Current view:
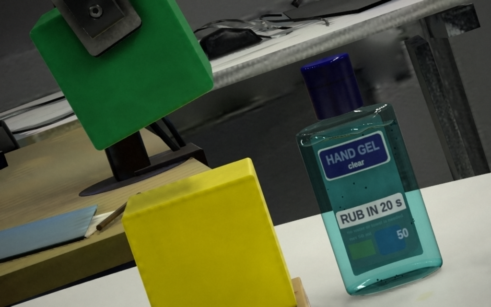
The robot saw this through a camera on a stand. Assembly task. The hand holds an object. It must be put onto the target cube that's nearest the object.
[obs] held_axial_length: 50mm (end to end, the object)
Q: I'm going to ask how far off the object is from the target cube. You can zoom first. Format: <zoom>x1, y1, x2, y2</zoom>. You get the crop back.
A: <zoom>50, 0, 350, 300</zoom>
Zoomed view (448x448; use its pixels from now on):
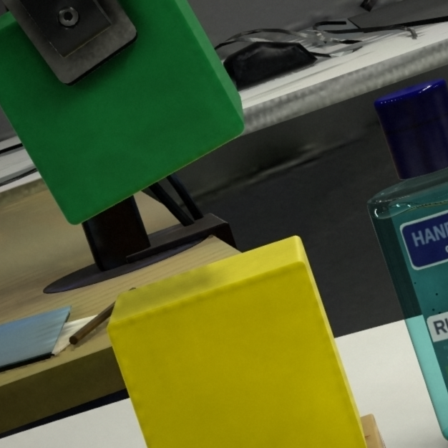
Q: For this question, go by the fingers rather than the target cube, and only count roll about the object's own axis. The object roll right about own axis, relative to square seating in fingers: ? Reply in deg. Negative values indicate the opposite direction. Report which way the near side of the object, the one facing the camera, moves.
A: 1
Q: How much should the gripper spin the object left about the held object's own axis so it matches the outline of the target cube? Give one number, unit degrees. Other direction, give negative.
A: -1
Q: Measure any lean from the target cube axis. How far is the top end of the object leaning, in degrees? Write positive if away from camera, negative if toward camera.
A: -4°
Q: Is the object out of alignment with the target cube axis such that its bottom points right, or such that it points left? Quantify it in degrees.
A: right, 11 degrees
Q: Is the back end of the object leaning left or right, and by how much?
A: Left, 11°
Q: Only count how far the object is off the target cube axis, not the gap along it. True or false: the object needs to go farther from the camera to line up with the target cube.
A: False
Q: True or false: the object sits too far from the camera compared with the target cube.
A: True
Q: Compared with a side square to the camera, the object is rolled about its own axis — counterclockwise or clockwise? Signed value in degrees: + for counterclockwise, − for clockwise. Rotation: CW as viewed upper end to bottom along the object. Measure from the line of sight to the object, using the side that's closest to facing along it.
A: -6
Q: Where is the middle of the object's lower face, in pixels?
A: [161, 164]
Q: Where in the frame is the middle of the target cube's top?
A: [205, 277]
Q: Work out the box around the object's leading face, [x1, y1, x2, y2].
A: [71, 102, 247, 230]
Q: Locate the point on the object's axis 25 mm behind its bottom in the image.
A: [111, 77]
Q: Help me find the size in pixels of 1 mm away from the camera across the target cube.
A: 0.5
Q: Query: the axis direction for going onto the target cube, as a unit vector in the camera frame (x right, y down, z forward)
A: [0.32, 0.94, 0.13]
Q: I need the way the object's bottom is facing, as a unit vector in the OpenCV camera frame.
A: [0.48, 0.85, 0.19]
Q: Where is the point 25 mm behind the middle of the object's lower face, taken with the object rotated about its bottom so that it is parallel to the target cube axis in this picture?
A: [128, 69]
